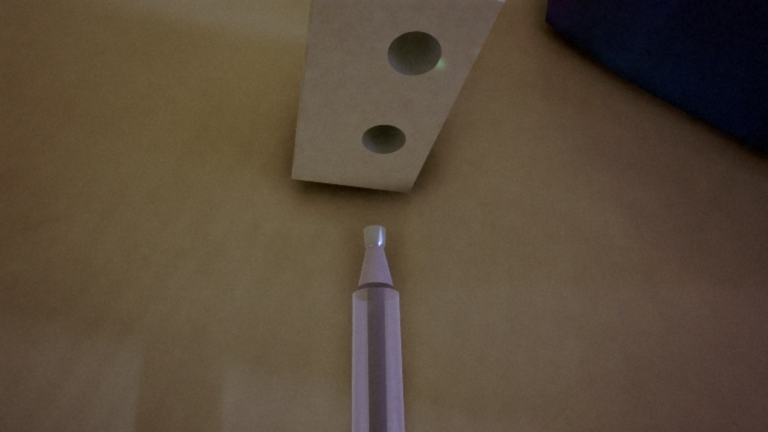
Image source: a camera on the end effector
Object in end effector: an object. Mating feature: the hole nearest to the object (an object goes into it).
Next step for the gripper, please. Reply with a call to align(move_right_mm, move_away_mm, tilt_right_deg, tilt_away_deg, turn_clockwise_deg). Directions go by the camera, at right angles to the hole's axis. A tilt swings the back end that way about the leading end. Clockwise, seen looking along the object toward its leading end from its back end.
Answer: align(2.7, 2.8, 0, -3, 0)
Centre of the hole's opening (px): (383, 139)
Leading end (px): (374, 230)
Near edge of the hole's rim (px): (383, 124)
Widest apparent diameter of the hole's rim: 44 px
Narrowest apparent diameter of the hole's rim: 29 px
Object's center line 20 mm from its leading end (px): (376, 312)
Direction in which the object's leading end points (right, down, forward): [-0.03, -0.88, 0.47]
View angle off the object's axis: 63.7°
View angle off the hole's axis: 49.3°
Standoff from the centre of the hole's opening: 3.03 cm
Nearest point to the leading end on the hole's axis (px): (386, 235)
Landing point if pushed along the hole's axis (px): (373, 133)
